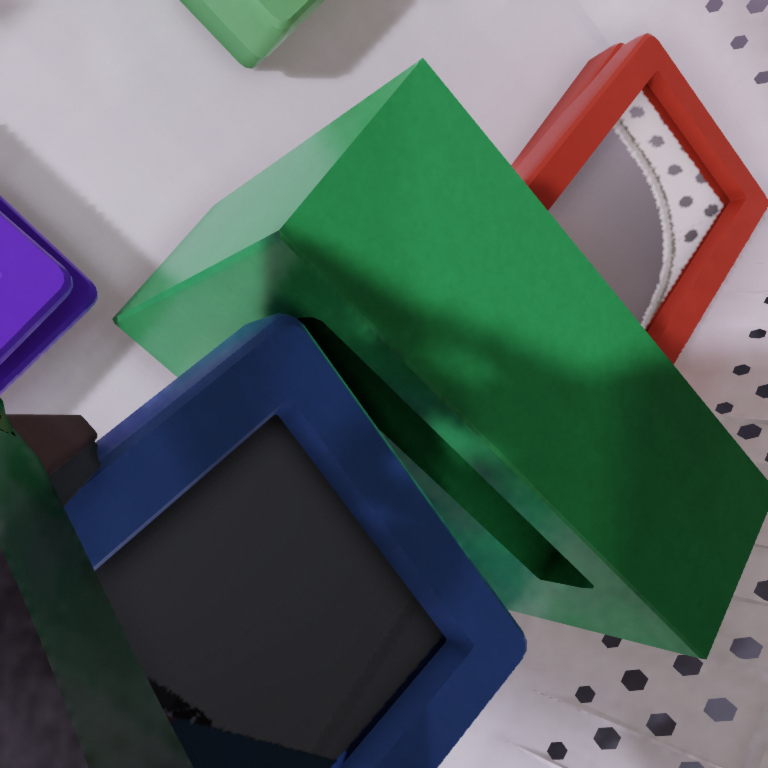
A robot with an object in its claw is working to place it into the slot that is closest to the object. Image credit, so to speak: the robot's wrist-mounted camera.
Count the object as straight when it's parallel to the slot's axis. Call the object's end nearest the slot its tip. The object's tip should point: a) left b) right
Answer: a
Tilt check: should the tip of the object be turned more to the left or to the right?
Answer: left
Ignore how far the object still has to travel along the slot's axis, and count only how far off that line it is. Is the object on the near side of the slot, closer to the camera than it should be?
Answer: Yes
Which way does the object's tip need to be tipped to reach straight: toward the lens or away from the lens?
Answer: Toward the lens, by 4°.
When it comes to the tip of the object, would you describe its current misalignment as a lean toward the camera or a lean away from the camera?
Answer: Away
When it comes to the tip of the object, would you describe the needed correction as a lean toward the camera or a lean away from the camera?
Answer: Toward
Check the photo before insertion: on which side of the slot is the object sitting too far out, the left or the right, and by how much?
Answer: The left, 3.8 mm
